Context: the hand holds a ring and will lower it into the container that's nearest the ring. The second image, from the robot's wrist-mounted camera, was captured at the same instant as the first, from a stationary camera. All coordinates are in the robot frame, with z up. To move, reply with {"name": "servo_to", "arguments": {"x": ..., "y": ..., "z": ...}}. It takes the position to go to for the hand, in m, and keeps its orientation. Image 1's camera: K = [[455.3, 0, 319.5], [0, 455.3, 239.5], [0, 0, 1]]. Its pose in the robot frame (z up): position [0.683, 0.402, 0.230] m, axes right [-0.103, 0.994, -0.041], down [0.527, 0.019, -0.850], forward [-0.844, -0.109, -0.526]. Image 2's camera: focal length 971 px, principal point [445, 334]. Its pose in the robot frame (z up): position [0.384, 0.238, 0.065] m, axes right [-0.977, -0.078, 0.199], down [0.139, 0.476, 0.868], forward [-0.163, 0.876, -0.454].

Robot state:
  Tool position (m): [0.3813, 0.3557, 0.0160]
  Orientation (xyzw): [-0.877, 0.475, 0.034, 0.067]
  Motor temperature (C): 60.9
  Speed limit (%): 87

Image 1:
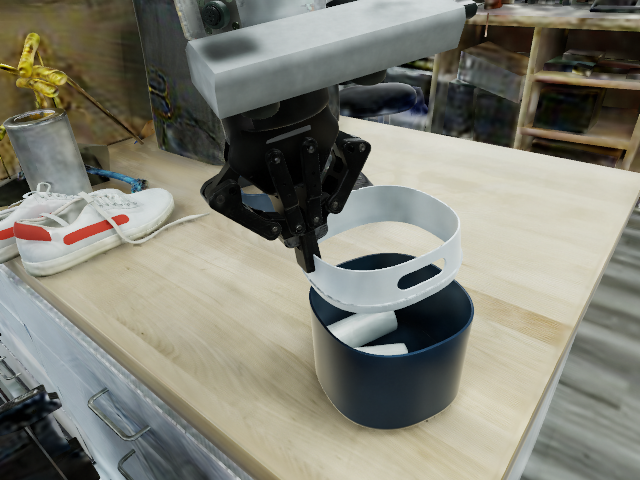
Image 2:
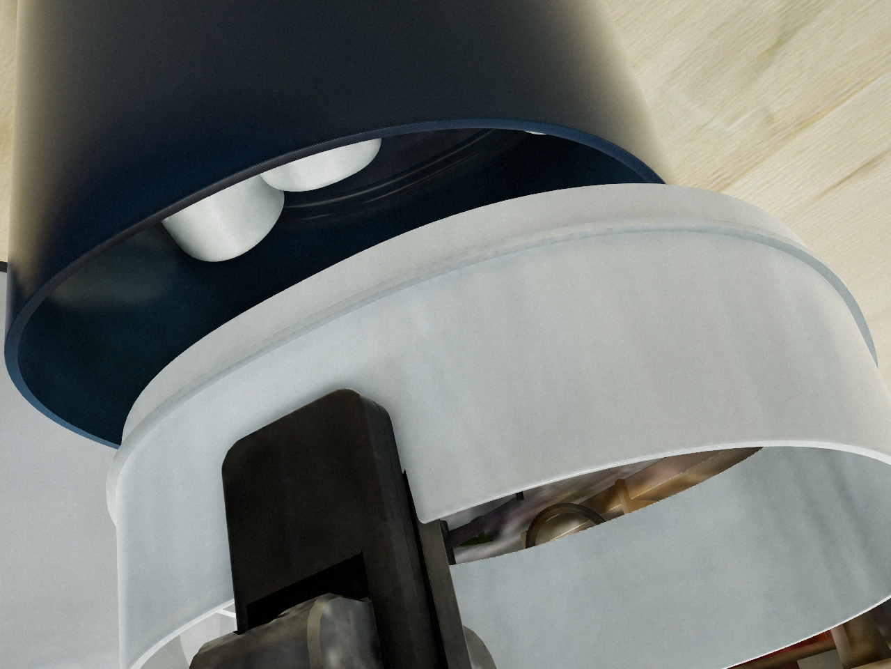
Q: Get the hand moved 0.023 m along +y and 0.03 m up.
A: {"name": "servo_to", "arguments": {"x": 0.3813, "y": 0.3787, "z": 0.0460}}

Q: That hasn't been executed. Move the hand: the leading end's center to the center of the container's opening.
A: {"name": "servo_to", "arguments": {"x": 0.3997, "y": 0.3653, "z": -0.0099}}
